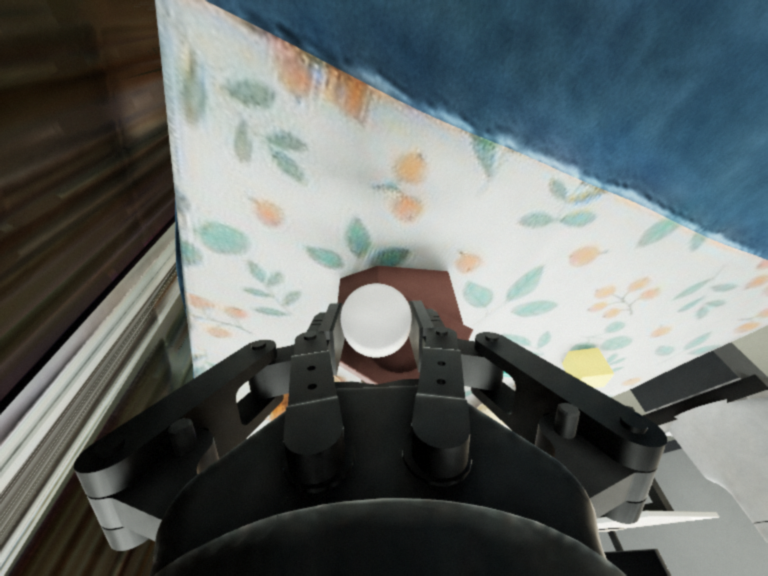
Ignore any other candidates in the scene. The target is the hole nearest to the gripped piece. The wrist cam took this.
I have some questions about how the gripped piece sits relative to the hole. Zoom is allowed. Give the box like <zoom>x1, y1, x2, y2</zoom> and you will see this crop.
<zoom>300, 220, 510, 430</zoom>
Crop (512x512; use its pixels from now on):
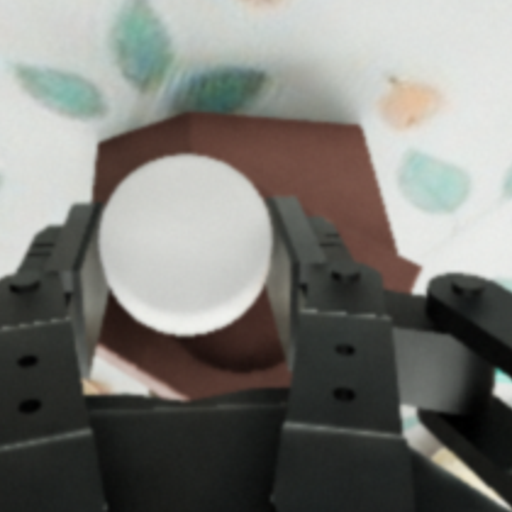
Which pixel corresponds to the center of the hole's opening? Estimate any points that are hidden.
(240, 288)
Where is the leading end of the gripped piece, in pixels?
(186, 250)
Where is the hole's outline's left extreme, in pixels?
(158, 289)
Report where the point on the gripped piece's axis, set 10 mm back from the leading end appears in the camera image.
(185, 238)
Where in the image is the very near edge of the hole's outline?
(242, 372)
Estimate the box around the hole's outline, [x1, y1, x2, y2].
[158, 214, 323, 372]
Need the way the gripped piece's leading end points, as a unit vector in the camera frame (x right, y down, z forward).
[0.00, 0.35, 0.94]
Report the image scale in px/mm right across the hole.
3.8
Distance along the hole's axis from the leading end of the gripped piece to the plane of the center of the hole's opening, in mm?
28.8 mm
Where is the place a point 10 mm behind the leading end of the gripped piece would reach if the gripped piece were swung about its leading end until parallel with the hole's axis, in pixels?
(185, 231)
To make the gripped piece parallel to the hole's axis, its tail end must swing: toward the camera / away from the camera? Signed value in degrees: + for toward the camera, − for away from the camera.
-9
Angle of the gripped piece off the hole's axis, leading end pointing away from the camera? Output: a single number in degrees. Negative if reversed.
9
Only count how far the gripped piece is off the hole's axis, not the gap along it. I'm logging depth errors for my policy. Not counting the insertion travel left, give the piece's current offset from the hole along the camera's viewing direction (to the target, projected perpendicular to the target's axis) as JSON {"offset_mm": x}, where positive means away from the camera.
{"offset_mm": -1.2}
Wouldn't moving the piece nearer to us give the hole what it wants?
No
